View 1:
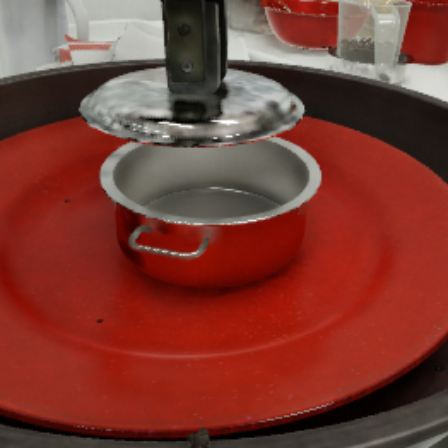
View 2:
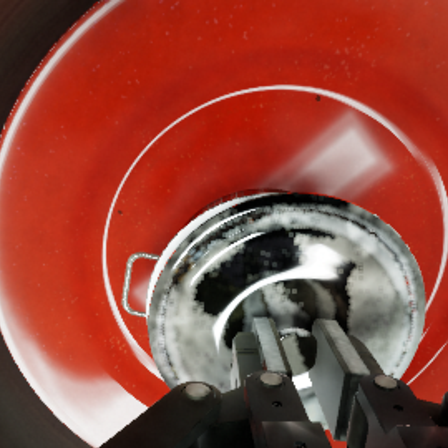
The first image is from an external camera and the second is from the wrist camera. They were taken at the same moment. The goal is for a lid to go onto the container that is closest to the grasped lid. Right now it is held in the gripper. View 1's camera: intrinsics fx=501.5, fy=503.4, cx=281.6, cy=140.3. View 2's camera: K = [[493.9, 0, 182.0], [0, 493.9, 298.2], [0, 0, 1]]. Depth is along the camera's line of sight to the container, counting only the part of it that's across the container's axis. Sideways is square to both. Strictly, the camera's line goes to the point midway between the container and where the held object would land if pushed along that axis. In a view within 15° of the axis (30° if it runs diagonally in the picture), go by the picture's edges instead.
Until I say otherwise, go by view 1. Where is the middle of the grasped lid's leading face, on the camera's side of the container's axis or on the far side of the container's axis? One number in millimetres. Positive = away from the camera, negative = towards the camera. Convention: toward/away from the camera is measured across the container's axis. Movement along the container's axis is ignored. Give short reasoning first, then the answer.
View 1: leading end at (196, 104), container at (213, 166)
View 2: leading end at (284, 328), container at (266, 313)
Let g be the gap along the axis, d the offset away from view 1's camera, and s the offset to the right in view 1
s ≈ -8.1 mm
In view 1 it looks 27.3 mm out along the axis: 0.9 g + 0.43 d + 0.01 s = 27.3
In view 2 it looks 4.6 mm across the axis (right is positive): 0.99 d - 0.16 s = 4.6
Solving: g = 28.8 mm, d = 3.3 mm
Answer: +3.3
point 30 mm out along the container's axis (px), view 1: (214, 104)
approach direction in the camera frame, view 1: [-0.06, 0.92, 0.38]
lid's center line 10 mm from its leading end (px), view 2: (289, 342)
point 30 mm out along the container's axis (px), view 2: (277, 350)
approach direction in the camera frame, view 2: [0.02, -0.43, 0.90]
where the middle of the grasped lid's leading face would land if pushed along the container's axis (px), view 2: (272, 294)
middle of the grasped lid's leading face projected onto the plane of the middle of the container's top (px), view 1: (196, 163)
